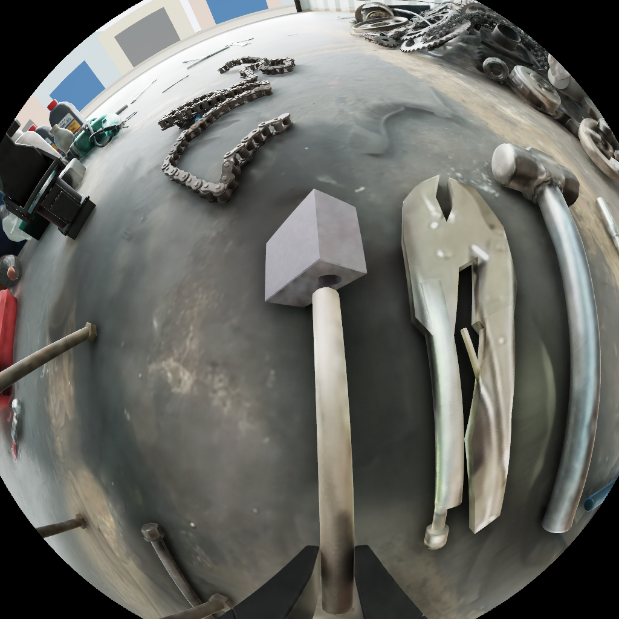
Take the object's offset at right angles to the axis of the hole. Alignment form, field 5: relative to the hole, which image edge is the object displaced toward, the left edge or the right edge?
Left edge
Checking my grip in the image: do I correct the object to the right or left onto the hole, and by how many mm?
Right, 1.8 mm
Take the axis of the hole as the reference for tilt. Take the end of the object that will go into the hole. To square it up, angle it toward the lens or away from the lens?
Toward the lens
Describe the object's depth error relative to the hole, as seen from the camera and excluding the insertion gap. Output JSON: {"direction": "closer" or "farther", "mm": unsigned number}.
{"direction": "closer", "mm": 7.3}
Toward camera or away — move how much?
7.3 mm away from the camera.
